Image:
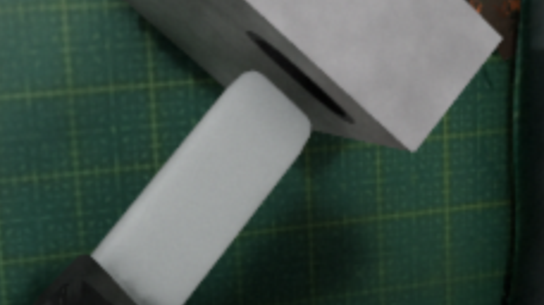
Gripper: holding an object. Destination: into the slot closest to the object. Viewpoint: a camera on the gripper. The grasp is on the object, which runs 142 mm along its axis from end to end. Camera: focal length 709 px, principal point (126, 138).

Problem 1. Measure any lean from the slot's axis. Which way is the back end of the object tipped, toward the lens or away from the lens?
Toward the lens
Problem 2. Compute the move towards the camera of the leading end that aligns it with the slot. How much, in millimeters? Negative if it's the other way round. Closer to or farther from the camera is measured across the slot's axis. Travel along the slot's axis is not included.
7.6
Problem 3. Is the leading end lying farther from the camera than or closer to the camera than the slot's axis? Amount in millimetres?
Farther, 7.6 mm
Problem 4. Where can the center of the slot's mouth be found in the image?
(301, 78)
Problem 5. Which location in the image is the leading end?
(284, 95)
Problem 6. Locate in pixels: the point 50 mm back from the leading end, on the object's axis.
(149, 264)
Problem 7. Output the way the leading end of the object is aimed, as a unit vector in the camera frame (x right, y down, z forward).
[0.63, -0.77, 0.12]
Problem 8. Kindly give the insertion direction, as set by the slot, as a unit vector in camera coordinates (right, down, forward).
[0.62, -0.78, 0.04]
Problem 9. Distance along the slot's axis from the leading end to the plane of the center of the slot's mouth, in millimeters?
3.5 mm
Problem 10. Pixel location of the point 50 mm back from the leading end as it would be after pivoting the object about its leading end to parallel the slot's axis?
(150, 264)
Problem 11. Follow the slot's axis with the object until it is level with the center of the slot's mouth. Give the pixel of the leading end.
(293, 83)
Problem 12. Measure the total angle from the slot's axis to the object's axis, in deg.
4 degrees
